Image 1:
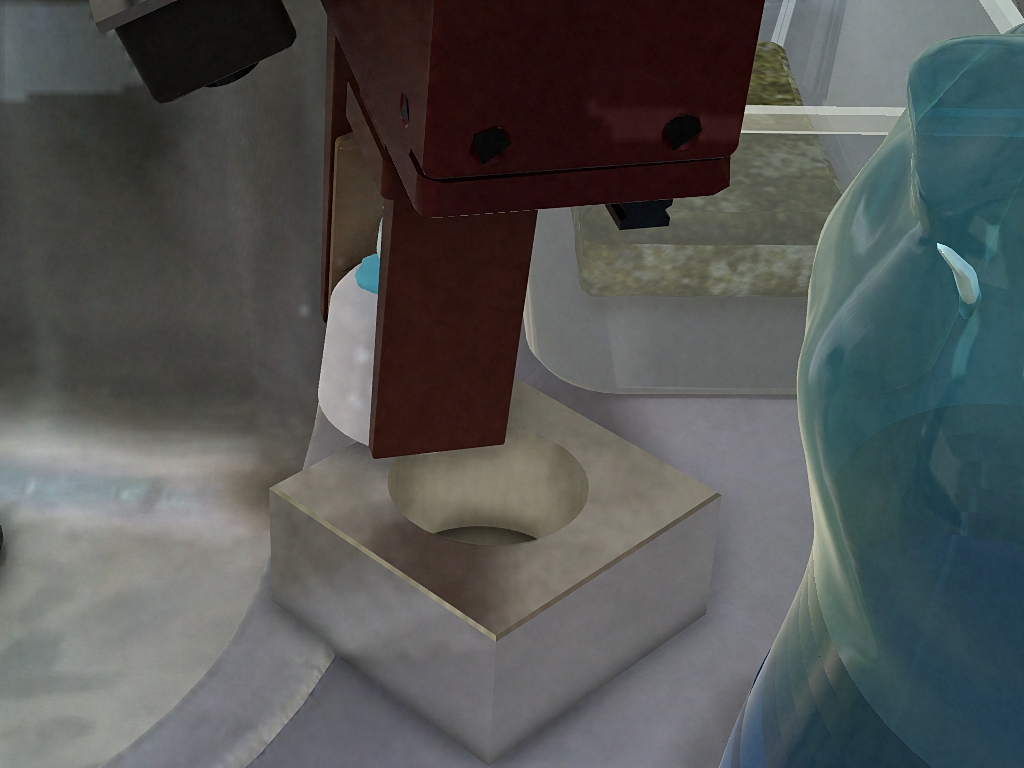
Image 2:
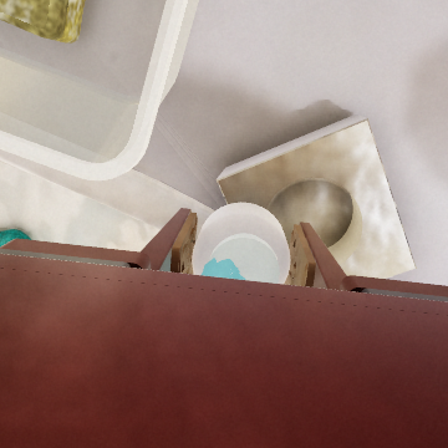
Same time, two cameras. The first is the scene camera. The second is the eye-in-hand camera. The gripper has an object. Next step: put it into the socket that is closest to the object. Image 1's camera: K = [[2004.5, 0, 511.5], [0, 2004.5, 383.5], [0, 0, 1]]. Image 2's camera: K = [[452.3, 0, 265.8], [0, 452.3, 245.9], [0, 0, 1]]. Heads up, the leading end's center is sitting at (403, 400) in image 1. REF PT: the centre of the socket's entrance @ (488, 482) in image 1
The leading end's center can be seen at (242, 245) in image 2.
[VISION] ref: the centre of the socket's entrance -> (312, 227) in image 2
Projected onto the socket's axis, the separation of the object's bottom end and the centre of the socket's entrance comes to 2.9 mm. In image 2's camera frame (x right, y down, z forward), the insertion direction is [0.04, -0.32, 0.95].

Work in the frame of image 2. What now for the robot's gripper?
Tilt the object's tail end 4° left and 5° away from the camera, pivoting on its leading end. Move the object 24.6 mm right and 7.2 mm toward the camera. Then guide it straight in.

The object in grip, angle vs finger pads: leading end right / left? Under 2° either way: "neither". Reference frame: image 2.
neither
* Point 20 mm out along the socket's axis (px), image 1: (493, 387)
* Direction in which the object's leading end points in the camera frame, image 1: [-0.15, 0.80, 0.58]
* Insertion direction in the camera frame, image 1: [-0.05, 0.83, 0.55]
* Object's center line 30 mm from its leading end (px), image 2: (241, 270)
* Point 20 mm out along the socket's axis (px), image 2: (316, 245)
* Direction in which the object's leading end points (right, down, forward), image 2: [-0.04, -0.24, 0.97]
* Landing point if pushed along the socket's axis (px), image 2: (242, 243)
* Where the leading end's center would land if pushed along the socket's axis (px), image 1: (402, 413)
